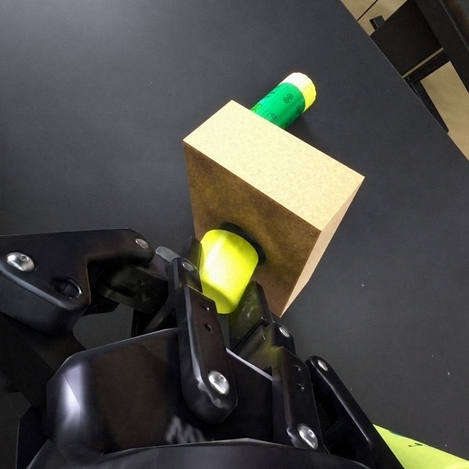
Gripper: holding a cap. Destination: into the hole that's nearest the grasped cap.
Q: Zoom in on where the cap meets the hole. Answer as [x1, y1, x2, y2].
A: [170, 170, 320, 320]
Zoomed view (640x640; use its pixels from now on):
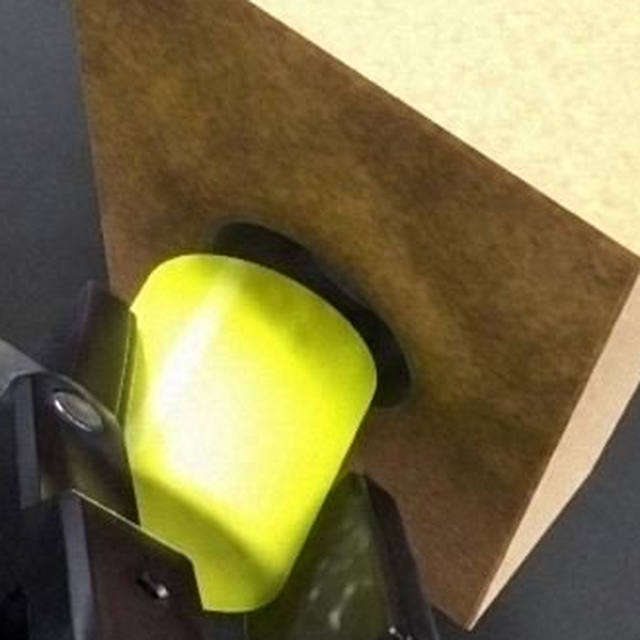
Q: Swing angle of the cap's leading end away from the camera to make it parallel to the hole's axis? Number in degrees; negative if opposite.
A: -10
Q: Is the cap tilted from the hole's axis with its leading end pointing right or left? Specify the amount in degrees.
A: 13 degrees left
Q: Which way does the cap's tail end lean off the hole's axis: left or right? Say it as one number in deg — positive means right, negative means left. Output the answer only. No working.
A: 13
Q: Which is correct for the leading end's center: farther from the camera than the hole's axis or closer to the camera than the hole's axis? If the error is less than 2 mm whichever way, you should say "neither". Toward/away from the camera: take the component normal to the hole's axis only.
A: closer
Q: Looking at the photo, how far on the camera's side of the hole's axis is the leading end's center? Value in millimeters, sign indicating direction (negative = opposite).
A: 4.7
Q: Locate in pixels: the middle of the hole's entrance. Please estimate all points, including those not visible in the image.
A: (309, 317)
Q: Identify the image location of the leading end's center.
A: (259, 339)
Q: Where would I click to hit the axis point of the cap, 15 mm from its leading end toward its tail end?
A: (207, 438)
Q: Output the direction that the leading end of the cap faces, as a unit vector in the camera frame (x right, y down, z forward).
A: [0.40, -0.74, 0.55]
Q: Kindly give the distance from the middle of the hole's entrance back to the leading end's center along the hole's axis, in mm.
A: 8.6
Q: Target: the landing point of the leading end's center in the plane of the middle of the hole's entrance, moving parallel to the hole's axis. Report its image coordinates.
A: (303, 292)
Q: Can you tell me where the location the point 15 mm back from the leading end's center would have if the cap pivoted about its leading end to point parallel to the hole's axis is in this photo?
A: (178, 427)
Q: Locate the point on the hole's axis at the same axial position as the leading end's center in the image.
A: (266, 364)
